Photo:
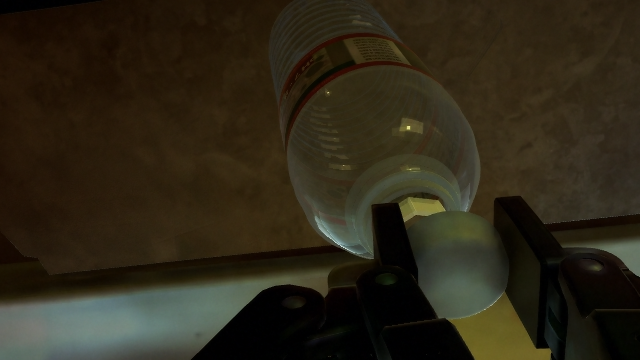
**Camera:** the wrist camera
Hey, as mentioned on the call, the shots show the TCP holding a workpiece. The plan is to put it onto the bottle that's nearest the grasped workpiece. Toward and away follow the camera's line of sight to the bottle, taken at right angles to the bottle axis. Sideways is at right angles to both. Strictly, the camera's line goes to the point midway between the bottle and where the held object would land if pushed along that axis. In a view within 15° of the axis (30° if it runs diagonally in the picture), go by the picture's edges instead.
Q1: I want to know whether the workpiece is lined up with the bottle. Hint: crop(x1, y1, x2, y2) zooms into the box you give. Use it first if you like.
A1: crop(340, 140, 540, 340)
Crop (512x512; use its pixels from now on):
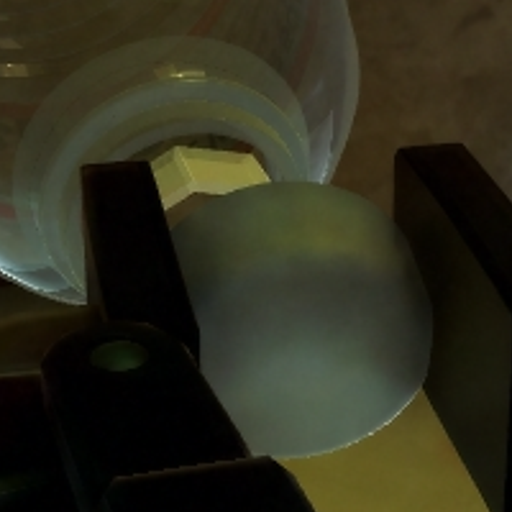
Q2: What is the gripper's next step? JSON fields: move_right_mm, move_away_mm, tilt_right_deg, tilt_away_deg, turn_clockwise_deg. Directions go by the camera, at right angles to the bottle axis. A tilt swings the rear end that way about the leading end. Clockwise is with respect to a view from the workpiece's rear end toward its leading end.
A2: {"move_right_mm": -5.3, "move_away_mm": 1.4, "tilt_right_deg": 7, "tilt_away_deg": 1, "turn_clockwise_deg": 0}
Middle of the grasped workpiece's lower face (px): (276, 293)
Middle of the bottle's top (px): (206, 268)
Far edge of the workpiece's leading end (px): (322, 387)
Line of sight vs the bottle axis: 38°
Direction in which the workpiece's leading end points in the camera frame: [-0.01, -0.52, 0.85]
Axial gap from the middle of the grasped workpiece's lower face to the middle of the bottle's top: 10 mm
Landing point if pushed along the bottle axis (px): (246, 237)
